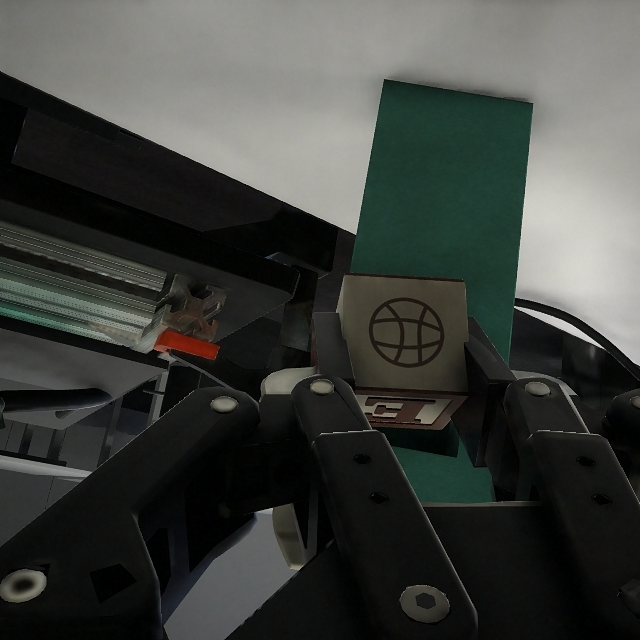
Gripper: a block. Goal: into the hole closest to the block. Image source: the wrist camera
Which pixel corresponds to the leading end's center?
(385, 374)
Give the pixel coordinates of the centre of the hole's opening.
(410, 394)
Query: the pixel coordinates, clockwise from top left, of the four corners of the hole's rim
(365, 335), (469, 353), (457, 458), (348, 438)
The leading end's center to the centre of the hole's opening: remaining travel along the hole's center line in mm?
Unclear from nearly end-on: about 0 to 21 mm. A look from the side would settle it.
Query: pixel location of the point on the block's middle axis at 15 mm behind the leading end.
(395, 354)
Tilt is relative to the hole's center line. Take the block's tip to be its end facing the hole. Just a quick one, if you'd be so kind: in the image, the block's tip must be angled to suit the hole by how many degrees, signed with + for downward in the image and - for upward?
-6°
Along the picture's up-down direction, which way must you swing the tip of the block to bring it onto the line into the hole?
Upward
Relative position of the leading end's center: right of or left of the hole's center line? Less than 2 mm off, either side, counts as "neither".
left
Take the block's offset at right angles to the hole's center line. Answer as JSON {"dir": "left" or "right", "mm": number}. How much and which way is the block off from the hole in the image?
{"dir": "left", "mm": 8.3}
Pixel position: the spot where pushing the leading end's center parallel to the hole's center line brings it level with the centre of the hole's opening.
(381, 384)
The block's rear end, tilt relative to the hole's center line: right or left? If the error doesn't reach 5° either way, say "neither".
neither
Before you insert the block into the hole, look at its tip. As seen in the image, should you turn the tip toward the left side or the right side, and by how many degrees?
The right side, 3 degrees
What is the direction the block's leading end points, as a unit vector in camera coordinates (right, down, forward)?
[-0.07, 0.41, 0.91]
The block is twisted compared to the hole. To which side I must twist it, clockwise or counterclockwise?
Clockwise
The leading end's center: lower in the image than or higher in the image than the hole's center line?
higher
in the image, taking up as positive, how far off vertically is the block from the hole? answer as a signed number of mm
+3.1 mm
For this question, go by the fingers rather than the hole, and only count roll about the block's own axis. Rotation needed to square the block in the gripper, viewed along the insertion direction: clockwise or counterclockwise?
Counterclockwise
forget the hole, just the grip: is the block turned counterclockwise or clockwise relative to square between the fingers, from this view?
clockwise
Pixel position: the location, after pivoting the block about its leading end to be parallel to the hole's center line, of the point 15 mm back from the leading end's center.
(392, 360)
